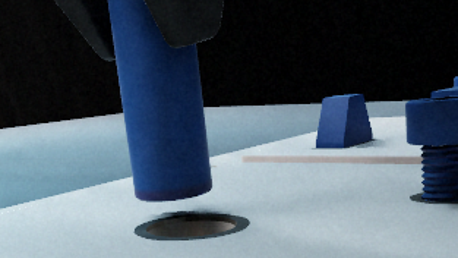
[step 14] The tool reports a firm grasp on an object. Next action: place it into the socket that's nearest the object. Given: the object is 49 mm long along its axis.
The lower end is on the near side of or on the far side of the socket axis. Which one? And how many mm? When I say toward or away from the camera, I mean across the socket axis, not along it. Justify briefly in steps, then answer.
Lower end at [173, 193], socket at [190, 226]
Gap along the axis ≈ 4.6 mm
Pushed straight in, it lands at [175, 215]
Its miss has a component of 12.1 px to the far side
Scale that way ≈ 1.07 px/mm
Offset = 12.1 / 1.07 = 11.3 mm
Answer: far side, 11.3 mm

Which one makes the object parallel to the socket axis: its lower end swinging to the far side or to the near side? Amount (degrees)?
near side, 1°

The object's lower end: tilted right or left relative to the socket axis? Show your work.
Lower end at [173, 193]
30 mm back along its center line: [155, 45]
If it were straight, that would be at [161, 45]
The difference has a component of 6.1 px left
At about 5.09 px/mm, that's 6.1 / 5.09 = 1.2 mm
Its upper end leans asin(1.2 / 30) = 2° that way, so its lower end points right
Answer: right

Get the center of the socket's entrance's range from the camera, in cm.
12.5 cm

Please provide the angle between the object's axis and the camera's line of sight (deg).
79°

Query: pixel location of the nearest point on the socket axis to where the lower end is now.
[188, 202]
